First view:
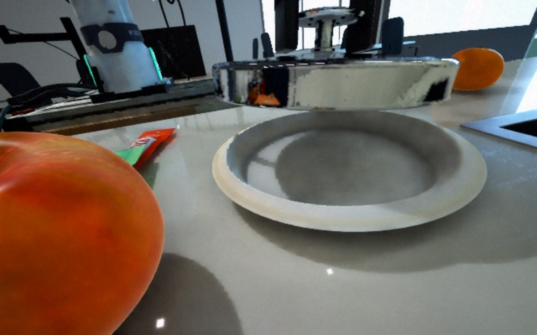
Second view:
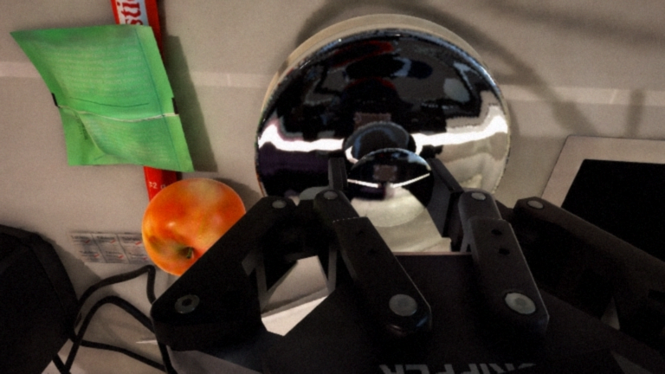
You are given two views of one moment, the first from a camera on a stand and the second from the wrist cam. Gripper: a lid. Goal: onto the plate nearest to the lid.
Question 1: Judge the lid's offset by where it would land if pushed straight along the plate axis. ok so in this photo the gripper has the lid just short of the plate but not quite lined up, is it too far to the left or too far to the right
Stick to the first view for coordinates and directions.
too far to the left
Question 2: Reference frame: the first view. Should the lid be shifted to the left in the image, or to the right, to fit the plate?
It should be shifted to the right.
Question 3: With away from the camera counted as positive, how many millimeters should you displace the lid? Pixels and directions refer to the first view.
-9.5 mm
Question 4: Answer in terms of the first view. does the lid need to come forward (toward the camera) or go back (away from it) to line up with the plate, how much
forward, 9.5 mm
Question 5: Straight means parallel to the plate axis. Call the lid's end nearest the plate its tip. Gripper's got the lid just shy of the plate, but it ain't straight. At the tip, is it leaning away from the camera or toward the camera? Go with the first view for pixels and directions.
Toward
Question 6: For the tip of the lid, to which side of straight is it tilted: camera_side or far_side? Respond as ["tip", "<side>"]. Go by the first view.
["tip", "camera_side"]
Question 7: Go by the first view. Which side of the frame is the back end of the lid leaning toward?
Right
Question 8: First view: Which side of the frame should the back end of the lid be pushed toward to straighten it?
Left
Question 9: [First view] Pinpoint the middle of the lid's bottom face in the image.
(319,93)
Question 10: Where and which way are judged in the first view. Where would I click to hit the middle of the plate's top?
(329,140)
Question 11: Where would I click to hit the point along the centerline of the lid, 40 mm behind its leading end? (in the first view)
(325,16)
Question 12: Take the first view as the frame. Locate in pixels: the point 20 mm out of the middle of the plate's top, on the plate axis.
(330,109)
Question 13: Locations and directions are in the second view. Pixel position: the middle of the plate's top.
(378,148)
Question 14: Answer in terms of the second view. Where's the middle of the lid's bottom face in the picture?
(377,152)
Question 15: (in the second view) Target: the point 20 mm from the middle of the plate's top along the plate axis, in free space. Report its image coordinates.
(379,163)
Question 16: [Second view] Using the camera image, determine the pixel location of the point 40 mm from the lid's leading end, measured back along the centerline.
(388,190)
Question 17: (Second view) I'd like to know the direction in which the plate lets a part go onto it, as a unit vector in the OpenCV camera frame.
[0.09, -0.55, 0.83]
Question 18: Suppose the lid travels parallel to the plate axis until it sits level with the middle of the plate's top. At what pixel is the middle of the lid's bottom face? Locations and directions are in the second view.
(376,131)
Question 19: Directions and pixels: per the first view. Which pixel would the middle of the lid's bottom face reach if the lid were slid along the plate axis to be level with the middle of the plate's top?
(318,134)
